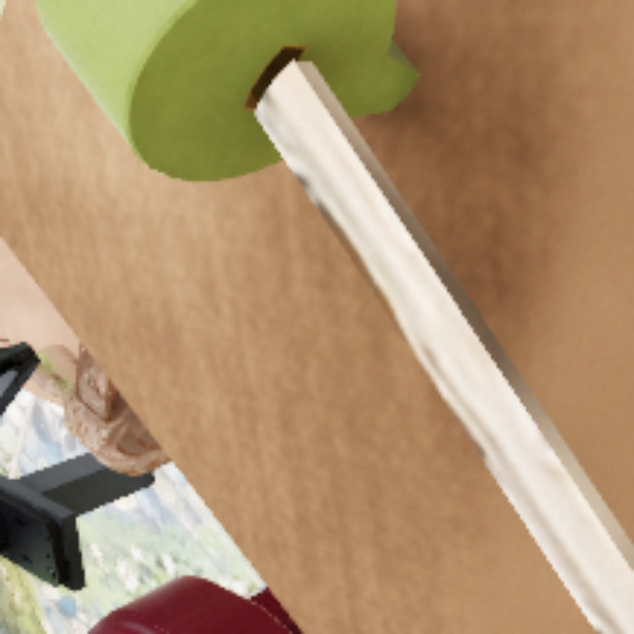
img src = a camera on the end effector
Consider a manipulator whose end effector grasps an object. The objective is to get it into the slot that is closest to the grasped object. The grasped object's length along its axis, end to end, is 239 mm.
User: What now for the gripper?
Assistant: Tilt the object's rear end 3° right, pivoting on its leading end. Then slide it straight in.
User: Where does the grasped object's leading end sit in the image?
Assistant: (279, 88)
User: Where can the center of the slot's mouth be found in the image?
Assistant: (272, 78)
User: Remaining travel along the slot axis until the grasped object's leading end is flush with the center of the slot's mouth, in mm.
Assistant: 2.2 mm
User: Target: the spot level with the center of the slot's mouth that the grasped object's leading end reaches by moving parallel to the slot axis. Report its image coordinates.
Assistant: (272, 78)
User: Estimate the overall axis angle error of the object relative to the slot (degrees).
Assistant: 3°
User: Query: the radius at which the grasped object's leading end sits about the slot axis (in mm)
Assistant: 0.1 mm
